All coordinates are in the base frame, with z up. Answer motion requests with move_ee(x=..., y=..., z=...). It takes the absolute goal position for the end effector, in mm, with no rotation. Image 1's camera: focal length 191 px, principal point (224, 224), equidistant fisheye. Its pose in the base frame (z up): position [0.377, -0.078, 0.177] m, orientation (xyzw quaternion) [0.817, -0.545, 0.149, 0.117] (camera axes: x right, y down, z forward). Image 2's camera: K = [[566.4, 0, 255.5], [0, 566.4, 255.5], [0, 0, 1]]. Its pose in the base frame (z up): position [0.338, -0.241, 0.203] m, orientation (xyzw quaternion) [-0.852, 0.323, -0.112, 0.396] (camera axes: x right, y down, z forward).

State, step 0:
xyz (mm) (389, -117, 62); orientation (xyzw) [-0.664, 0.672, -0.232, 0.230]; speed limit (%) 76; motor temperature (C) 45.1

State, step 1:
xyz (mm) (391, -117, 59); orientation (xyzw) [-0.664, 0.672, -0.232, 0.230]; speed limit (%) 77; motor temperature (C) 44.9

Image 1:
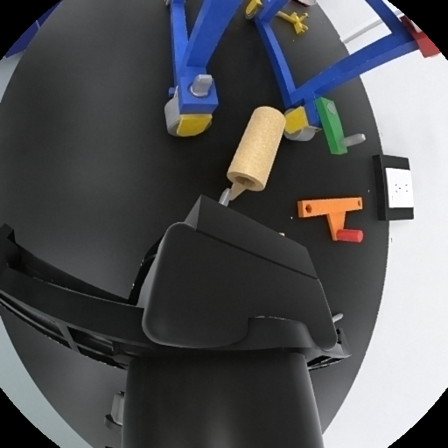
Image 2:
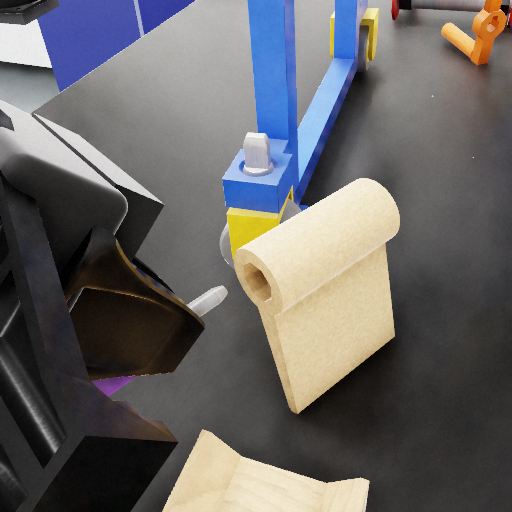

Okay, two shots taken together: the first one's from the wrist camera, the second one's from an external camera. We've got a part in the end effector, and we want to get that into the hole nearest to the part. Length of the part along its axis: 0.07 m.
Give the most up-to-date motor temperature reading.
44.9 C
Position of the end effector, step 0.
(389, -117, 62)
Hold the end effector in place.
move_ee(x=391, y=-117, z=59)
